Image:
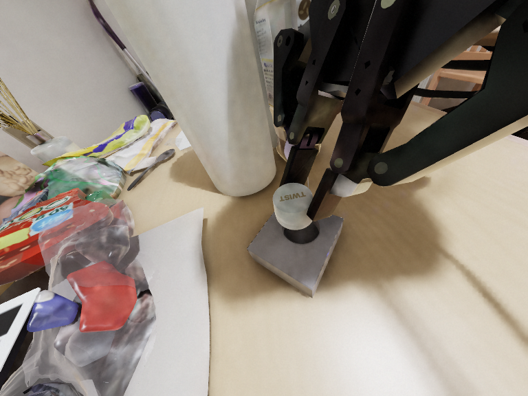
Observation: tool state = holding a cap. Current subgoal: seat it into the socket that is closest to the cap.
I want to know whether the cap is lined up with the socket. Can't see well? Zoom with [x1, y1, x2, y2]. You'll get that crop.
[240, 180, 340, 280]
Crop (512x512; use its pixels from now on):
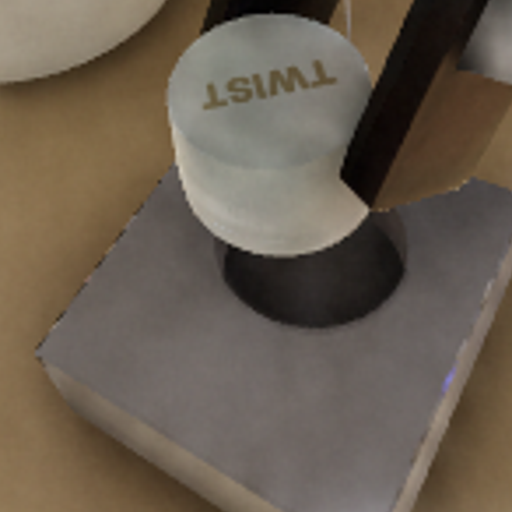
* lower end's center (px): [278, 167]
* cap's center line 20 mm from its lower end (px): [269, 91]
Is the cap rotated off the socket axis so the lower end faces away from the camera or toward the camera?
away
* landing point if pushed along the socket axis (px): [285, 223]
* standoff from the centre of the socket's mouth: 17 mm
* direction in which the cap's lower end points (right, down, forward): [0.21, 0.62, 0.76]
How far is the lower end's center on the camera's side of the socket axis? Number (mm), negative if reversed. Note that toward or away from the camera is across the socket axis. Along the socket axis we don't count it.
-4
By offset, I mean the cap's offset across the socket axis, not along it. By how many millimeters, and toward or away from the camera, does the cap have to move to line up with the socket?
4 mm toward the camera.
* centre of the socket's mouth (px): [308, 239]
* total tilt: 4°
